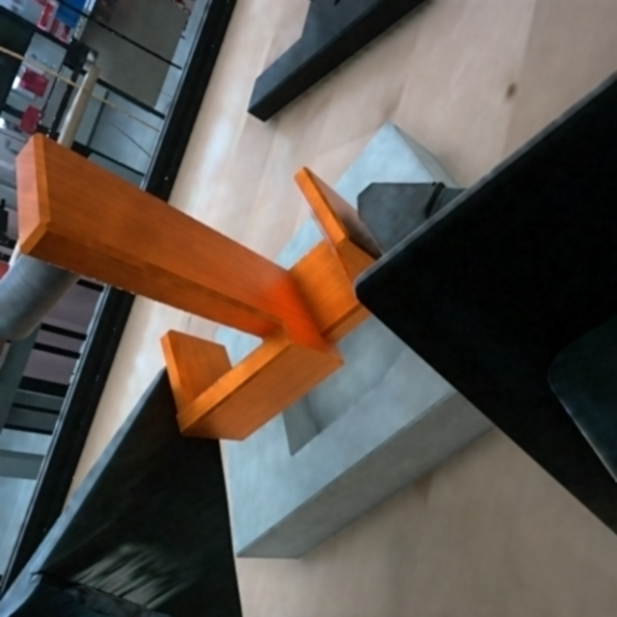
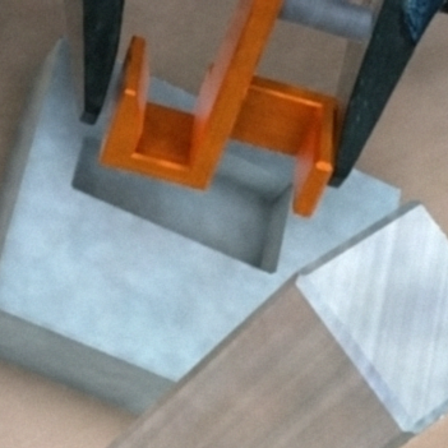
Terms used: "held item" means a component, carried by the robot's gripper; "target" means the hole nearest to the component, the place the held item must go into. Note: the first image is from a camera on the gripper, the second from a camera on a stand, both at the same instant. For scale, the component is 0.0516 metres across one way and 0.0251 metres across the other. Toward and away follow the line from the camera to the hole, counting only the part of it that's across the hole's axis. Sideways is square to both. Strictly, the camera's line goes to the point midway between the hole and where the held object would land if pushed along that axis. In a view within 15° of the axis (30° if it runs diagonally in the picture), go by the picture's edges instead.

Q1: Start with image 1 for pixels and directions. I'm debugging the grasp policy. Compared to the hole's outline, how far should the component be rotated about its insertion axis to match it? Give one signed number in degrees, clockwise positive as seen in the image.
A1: 2°
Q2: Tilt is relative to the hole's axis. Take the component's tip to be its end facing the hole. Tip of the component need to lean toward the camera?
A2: Yes
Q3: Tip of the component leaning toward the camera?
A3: No
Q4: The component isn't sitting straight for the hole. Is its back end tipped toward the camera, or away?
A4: Toward
